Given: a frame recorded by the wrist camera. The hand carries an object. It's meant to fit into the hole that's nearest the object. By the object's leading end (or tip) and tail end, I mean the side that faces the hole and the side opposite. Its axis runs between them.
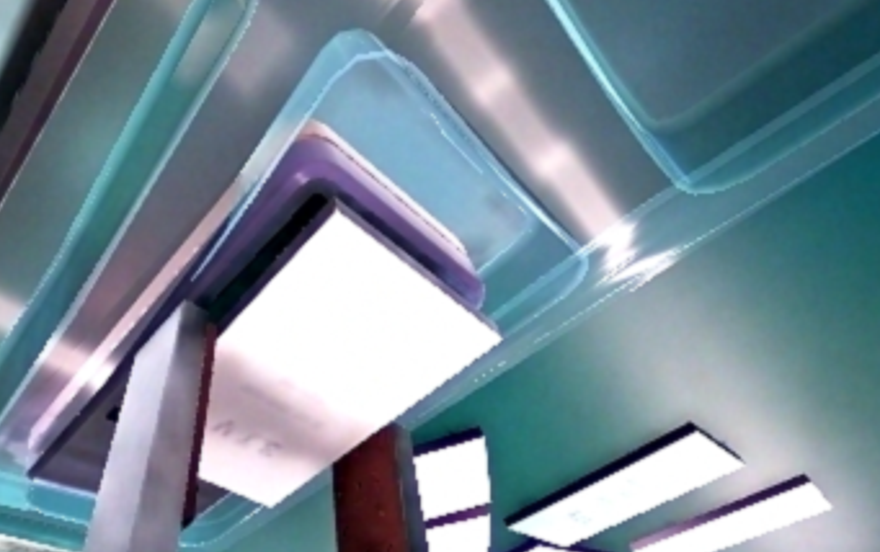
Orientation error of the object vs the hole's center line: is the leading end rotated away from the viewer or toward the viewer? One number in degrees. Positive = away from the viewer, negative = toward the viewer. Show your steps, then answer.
If it were straight, the object would be seen about 50° from end-on
It's seen about 44° from end-on
Its tail end leans 50 - 44 = 6° toward the viewer, so its leading end points away from the viewer
Answer: 6

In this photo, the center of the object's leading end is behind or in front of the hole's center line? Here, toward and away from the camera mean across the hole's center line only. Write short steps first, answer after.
Leading end at (294, 380), hole at (275, 364)
Gap along the axis ≈ 6.8 mm
Pushed straight in, it lands at (288, 355)
Its miss has a component of 6.0 px toward the viewer
Scale that way ≈ 3.18 px/mm
Offset = 6.0 / 3.18 = 1.9 mm
Answer: in front

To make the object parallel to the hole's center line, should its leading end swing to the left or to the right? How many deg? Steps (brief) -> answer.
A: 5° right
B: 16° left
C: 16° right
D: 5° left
Leading end at (294, 380)
10 mm back along its center line: (297, 416)
If it were straight, that would be at (302, 419)
The difference has a component of 4.2 px to the left
At about 5.24 px/mm, that's 4.2 / 5.24 = 0.8 mm
Its tail end leans asin(0.8 / 10) = 5° that way, so its leading end points to the right
Answer: D

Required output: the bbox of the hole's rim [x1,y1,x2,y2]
[100, 187, 470, 469]

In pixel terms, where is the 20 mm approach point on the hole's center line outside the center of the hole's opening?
(290, 441)

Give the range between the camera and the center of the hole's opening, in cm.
12.6 cm

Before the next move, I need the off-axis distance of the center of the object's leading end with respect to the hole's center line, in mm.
3.7
